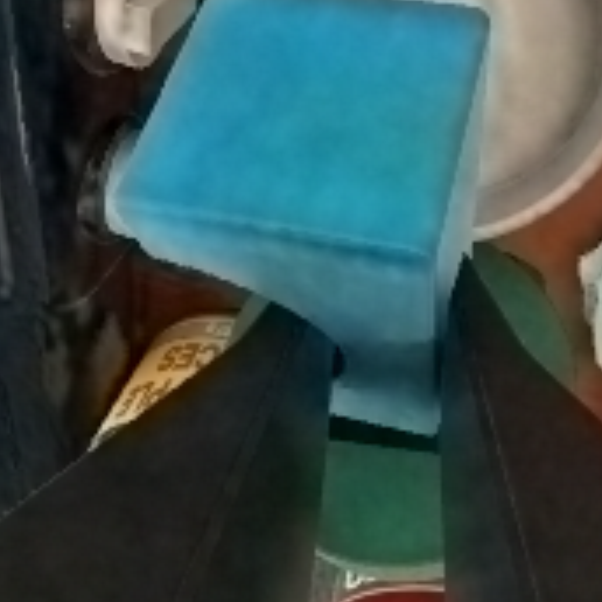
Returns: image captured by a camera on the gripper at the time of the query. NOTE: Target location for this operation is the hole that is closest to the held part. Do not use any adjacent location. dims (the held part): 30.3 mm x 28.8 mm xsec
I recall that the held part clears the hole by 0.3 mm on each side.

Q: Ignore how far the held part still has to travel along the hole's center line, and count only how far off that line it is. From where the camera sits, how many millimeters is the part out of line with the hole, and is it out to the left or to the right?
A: 3.4 mm, to the left
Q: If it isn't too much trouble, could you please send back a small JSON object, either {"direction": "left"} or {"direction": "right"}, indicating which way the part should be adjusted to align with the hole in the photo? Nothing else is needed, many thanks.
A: {"direction": "right"}
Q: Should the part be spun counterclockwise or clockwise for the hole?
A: Counterclockwise
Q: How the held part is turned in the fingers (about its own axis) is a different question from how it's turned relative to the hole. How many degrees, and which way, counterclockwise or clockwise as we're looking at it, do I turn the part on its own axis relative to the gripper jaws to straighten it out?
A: 11 degrees counterclockwise
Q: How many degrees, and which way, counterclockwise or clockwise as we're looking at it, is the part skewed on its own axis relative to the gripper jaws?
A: 11 degrees clockwise
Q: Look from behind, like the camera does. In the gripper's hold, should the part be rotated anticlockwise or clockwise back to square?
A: It should be rotated anticlockwise by 11 degrees.
